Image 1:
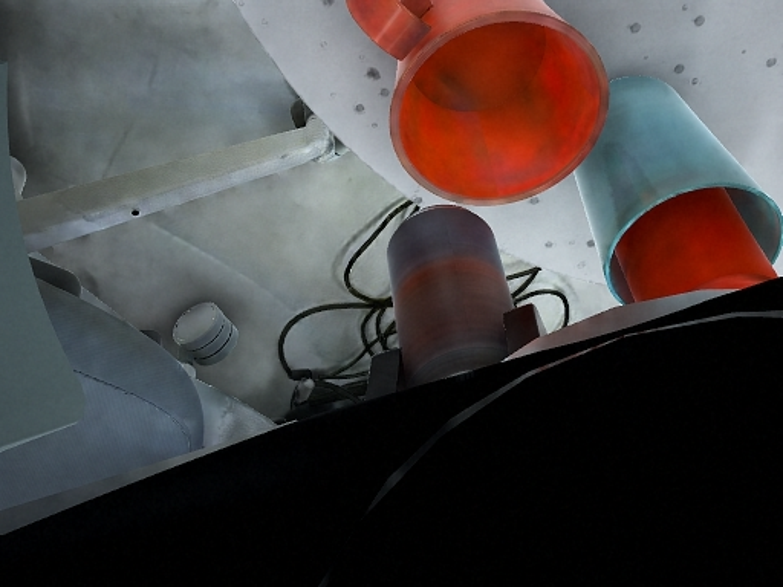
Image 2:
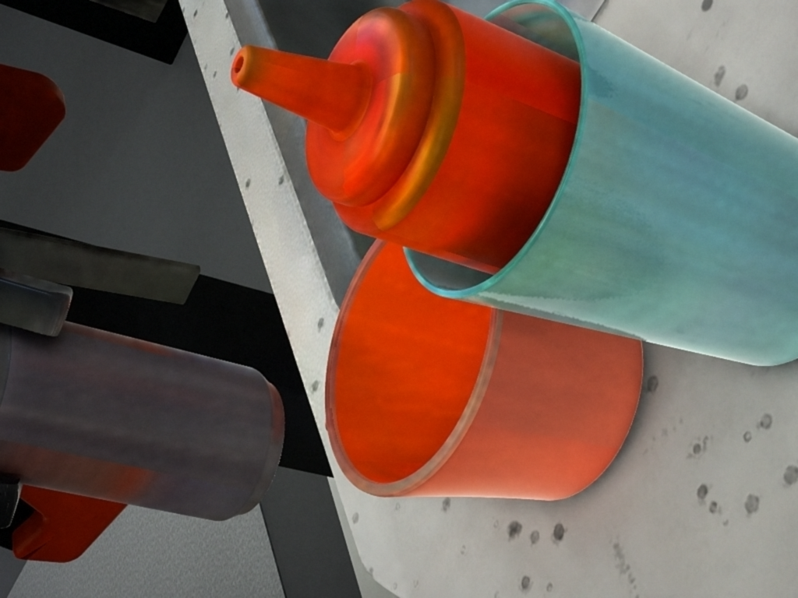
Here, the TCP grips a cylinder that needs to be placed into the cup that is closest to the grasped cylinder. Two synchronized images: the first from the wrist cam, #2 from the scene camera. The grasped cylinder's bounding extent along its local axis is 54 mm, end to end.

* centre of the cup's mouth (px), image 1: [500, 118]
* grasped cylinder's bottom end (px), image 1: [439, 241]
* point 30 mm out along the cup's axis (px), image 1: [523, 184]
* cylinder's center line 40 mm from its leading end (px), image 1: [463, 358]
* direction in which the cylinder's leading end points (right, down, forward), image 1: [-0.09, -0.68, 0.73]
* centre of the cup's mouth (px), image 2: [404, 342]
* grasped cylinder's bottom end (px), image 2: [251, 447]
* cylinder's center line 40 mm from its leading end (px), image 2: [35, 400]
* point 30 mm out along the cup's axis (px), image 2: [266, 303]
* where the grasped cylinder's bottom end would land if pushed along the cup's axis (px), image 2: [385, 478]
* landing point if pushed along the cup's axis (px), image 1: [425, 176]

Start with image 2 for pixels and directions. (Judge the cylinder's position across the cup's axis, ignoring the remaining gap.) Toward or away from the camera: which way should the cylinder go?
Away from the camera

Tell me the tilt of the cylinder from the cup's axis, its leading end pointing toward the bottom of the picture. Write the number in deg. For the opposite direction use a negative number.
0
